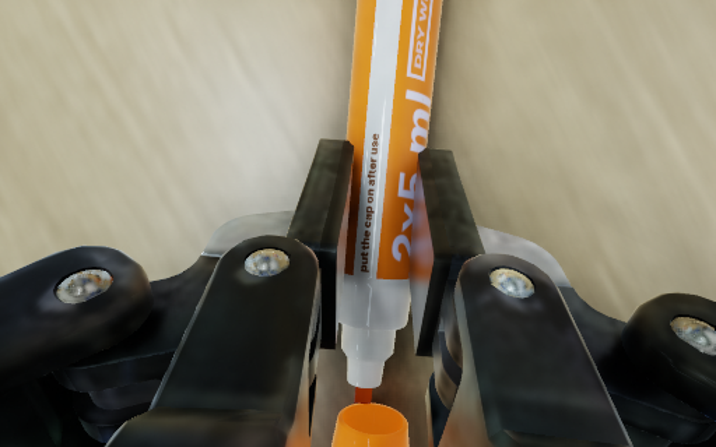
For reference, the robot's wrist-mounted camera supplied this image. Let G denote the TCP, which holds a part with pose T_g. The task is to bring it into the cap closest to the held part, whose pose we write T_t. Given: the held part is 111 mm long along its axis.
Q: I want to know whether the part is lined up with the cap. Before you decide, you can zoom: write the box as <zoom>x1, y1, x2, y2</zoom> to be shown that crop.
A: <zoom>270, 227, 490, 447</zoom>
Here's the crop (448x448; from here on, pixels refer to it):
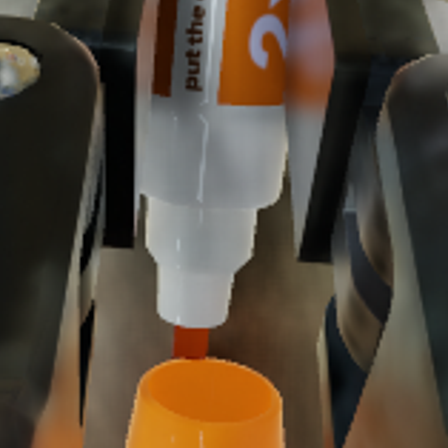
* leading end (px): [186, 365]
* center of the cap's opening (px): [210, 389]
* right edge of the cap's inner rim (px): [272, 397]
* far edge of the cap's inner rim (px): [211, 361]
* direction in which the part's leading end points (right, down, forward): [-0.09, 1.00, 0.02]
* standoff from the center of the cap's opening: 1 mm
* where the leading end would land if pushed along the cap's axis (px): [185, 378]

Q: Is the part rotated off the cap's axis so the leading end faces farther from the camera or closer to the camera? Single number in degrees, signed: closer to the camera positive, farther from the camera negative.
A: +0.5

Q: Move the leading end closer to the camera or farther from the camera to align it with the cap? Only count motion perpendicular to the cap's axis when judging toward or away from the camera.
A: closer
